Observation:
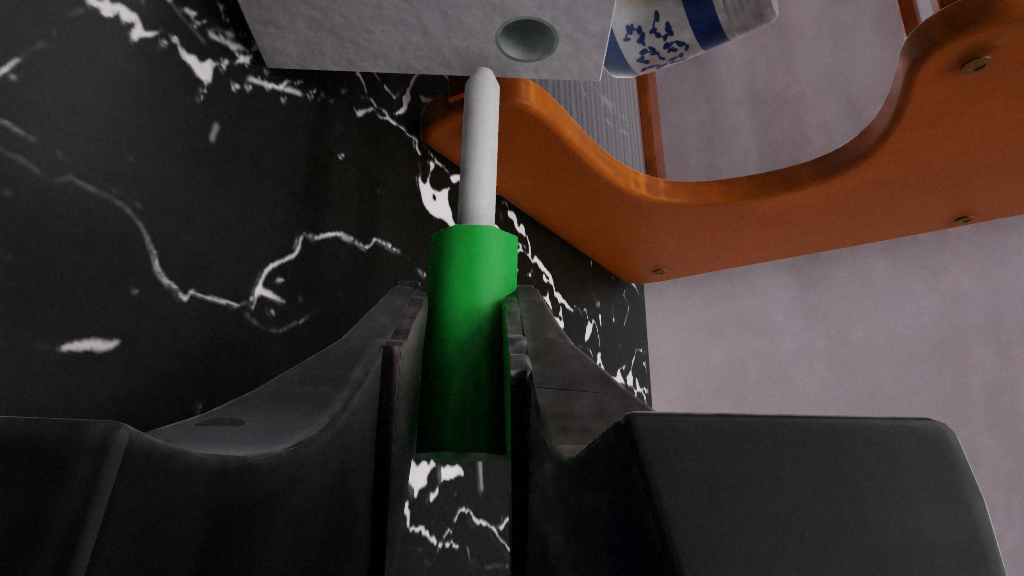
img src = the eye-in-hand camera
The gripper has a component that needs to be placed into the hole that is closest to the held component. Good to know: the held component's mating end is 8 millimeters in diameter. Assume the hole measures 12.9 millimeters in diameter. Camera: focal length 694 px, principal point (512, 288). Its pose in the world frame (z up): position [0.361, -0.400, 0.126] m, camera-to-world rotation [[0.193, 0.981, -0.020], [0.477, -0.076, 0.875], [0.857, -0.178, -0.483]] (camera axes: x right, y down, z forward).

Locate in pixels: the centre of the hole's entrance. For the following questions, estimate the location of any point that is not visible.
(526, 40)
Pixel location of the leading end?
(483, 72)
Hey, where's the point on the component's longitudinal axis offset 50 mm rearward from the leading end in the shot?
(473, 275)
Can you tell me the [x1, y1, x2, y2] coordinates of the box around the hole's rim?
[498, 19, 554, 59]
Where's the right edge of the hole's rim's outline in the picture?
(554, 41)
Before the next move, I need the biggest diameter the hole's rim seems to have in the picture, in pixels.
56 px
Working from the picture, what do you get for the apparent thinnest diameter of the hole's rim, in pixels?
41 px
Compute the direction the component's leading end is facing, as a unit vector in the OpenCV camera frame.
[0.03, -0.95, 0.33]
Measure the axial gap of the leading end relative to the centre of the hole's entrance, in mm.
6 mm
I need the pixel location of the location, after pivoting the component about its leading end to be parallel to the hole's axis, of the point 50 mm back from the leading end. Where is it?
(470, 267)
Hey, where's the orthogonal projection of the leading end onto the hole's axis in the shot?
(526, 62)
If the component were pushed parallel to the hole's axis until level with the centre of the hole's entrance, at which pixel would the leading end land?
(484, 50)
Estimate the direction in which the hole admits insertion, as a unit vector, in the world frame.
[-0.90, 0.44, 0.00]
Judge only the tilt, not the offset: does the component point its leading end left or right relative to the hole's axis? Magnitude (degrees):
left, 0.7°
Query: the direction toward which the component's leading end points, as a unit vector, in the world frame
[-0.93, 0.37, 0.03]
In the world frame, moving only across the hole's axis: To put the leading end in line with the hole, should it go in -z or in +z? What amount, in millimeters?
+z, 10 mm
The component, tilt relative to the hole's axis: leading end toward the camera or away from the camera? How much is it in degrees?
toward, 4.6°
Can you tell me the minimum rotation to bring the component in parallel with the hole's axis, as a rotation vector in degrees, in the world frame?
[-1, -2, -4]
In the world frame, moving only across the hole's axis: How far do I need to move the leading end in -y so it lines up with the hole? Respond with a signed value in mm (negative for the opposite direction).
-2
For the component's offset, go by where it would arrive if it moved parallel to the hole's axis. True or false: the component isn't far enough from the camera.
False
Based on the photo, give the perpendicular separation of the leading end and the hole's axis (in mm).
11 mm
